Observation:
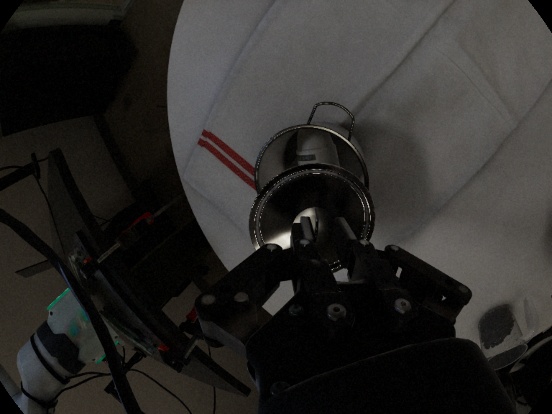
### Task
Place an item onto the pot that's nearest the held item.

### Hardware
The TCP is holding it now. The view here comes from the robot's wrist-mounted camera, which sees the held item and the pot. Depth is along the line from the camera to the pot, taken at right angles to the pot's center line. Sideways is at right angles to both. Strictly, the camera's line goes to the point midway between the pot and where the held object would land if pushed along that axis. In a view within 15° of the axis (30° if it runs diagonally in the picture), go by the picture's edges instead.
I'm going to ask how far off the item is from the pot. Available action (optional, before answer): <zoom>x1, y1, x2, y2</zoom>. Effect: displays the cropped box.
<zoom>210, 60, 470, 320</zoom>
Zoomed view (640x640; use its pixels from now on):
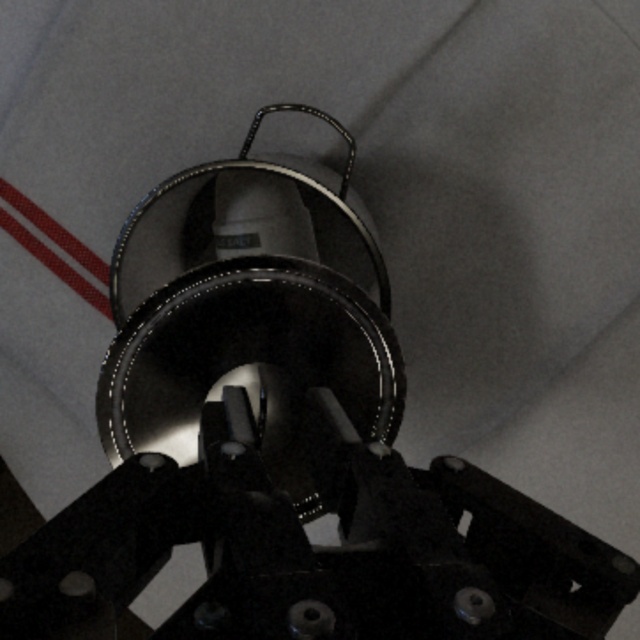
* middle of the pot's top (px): [241, 308]
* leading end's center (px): [255, 408]
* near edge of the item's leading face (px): [312, 283]
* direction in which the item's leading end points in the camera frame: [0.02, -0.38, 0.92]
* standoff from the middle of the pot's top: 16.5 mm
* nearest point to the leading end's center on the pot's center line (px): [229, 327]
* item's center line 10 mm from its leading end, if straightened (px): [248, 425]
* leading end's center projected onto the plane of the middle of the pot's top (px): [265, 384]
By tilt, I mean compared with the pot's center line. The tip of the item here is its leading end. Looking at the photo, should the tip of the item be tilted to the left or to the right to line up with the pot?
To the right.
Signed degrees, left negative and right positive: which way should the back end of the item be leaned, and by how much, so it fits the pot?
-17°
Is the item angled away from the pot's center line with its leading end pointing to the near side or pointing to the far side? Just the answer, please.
far side
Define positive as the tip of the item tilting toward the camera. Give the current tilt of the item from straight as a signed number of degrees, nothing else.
-12
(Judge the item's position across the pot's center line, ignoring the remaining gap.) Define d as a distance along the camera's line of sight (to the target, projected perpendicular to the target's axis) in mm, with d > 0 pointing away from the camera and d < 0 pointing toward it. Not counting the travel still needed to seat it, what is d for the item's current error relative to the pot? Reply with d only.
21.2
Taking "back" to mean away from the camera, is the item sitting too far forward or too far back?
too far back
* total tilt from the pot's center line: 21°
